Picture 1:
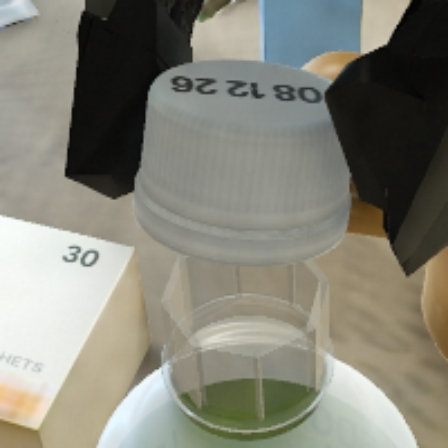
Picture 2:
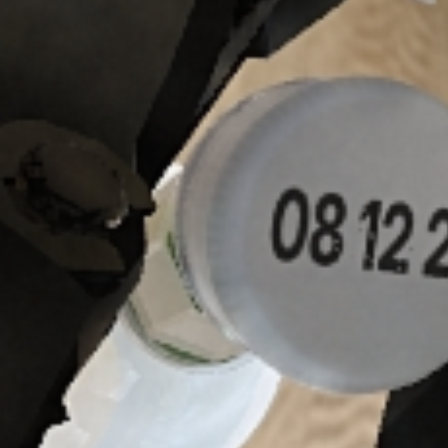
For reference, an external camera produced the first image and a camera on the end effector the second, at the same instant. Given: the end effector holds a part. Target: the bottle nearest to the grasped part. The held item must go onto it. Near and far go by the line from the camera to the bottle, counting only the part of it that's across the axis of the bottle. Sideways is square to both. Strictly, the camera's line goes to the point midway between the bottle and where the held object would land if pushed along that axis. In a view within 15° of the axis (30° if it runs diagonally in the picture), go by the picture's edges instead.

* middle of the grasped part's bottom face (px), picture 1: (238, 221)
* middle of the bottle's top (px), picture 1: (244, 290)
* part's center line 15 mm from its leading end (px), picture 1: (249, 128)
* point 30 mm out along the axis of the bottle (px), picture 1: (234, 154)
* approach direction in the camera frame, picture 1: [0.12, 0.70, 0.71]
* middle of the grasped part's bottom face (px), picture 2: (309, 217)
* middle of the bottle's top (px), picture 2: (252, 242)
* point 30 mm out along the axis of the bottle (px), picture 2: (372, 174)
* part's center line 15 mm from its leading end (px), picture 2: (351, 228)
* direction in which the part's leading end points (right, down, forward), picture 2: [-0.28, 0.03, 0.96]
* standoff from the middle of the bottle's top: 15 mm
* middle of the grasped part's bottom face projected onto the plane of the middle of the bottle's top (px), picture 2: (254, 247)
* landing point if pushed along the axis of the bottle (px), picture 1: (242, 288)

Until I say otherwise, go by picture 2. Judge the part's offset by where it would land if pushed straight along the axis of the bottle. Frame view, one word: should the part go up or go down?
up

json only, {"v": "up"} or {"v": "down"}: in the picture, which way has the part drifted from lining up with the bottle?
{"v": "down"}

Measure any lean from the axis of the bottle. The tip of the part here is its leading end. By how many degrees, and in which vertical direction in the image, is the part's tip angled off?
12° up

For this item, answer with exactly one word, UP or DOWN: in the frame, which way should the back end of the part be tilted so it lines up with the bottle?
UP

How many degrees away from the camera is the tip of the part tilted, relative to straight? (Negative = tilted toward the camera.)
20°

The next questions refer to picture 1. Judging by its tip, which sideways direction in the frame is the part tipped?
Left

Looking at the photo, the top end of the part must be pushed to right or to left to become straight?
left
